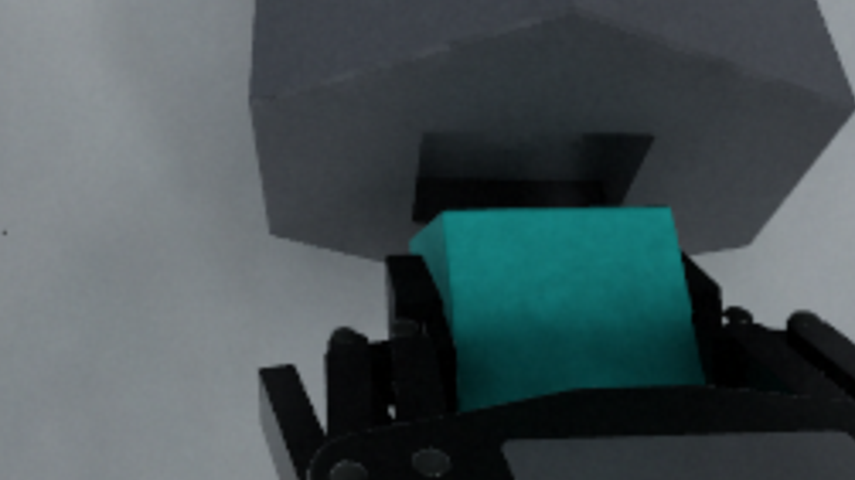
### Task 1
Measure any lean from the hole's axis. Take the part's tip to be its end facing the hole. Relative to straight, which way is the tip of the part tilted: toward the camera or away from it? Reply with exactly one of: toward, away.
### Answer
toward
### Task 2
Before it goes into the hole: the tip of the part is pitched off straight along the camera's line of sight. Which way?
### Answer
Toward the lens
